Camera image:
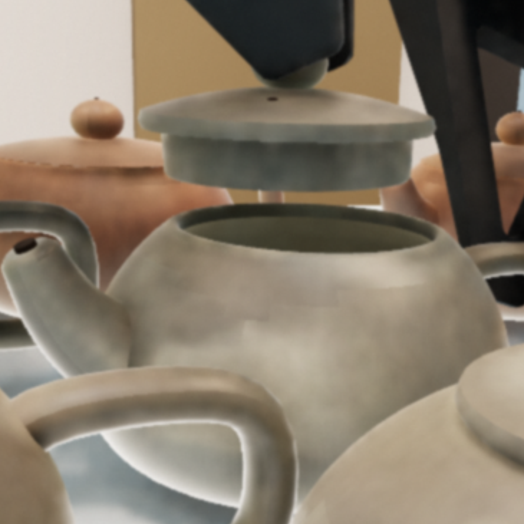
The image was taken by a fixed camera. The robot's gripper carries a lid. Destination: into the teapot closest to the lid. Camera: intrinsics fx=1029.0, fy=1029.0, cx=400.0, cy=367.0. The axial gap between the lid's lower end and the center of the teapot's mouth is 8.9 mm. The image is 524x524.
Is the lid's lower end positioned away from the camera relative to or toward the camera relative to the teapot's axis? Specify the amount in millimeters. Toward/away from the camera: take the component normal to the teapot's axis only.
1.0 mm away
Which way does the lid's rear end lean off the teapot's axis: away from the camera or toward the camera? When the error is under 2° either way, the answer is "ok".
ok
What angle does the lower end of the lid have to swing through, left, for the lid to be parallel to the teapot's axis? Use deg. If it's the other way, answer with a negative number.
1.4
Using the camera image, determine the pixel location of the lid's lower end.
[288, 175]
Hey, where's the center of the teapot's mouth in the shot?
[309, 227]
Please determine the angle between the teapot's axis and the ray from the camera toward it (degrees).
79.7
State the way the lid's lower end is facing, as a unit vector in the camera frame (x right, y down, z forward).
[-0.03, 0.95, 0.30]
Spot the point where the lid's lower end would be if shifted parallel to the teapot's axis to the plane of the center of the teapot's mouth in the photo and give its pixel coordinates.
[287, 225]
